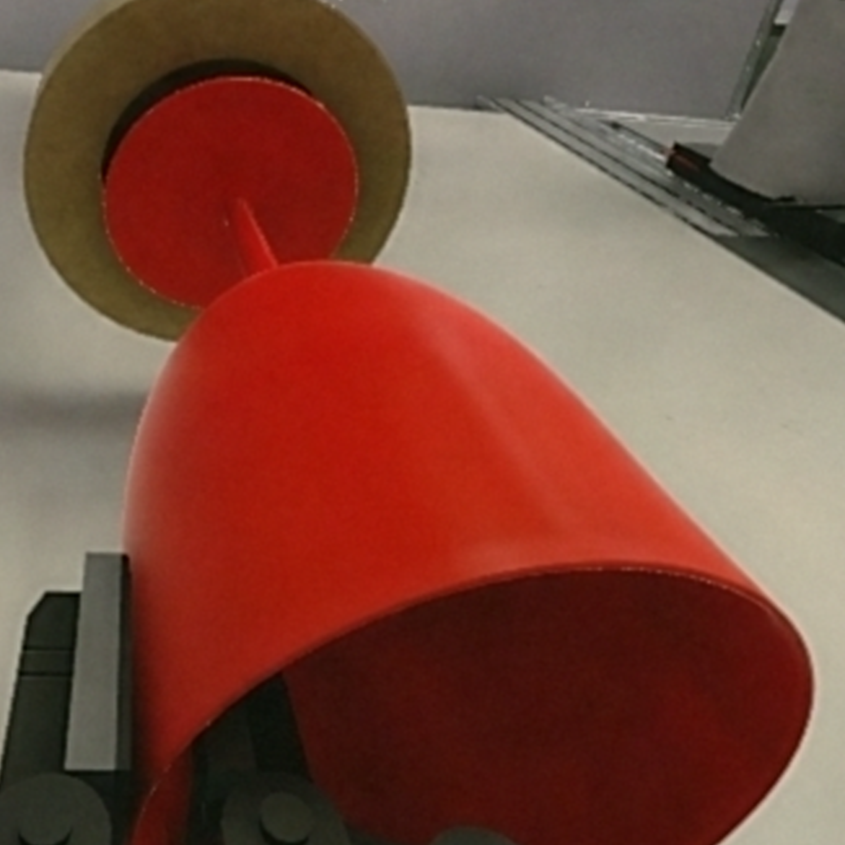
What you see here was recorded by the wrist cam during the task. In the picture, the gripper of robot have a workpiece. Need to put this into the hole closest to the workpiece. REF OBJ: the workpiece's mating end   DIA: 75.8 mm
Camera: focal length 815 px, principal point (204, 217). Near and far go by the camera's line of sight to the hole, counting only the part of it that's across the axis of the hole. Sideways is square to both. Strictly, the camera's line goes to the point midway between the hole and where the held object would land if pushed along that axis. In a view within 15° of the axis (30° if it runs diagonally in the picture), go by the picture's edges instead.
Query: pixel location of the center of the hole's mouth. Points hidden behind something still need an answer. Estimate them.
(222, 179)
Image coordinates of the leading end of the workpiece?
(232, 199)
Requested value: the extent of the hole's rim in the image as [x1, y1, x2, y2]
[100, 58, 341, 285]
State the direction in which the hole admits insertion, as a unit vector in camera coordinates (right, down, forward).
[-0.13, -0.40, 0.91]
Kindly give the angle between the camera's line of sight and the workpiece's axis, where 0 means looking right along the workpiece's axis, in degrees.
28
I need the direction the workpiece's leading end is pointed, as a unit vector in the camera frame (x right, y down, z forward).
[-0.15, -0.45, 0.88]
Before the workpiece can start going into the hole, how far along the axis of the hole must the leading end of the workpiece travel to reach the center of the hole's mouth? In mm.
16.5 mm
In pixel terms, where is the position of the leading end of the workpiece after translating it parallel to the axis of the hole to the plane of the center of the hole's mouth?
(223, 179)
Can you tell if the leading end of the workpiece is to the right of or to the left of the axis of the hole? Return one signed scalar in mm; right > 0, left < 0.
0.2
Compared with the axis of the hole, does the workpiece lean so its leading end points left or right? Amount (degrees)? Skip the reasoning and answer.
0 degrees
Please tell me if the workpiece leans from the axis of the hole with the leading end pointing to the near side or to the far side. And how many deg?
3 degrees to the near side
